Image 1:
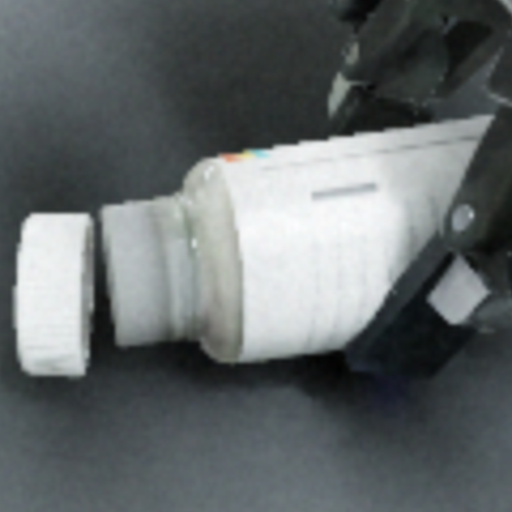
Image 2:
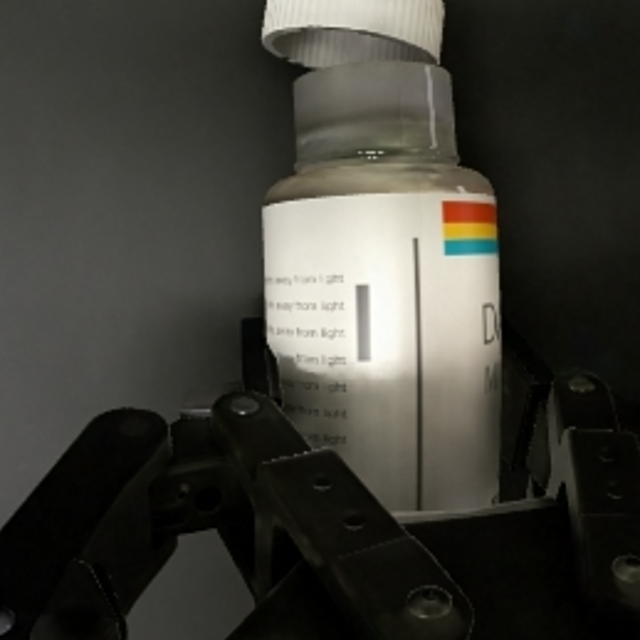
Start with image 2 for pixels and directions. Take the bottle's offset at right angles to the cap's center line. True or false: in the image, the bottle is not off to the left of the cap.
True
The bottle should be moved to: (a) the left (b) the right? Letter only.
a
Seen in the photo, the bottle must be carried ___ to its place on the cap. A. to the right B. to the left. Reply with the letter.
B
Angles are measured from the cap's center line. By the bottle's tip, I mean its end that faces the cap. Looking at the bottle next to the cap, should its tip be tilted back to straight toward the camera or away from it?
Its tip should be tilted back toward the camera.
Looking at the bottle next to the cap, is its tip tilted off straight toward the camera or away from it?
Its tip is tilted off away from the camera.
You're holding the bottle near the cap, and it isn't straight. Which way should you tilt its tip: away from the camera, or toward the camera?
toward
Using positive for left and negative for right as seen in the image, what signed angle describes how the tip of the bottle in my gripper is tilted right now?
11°
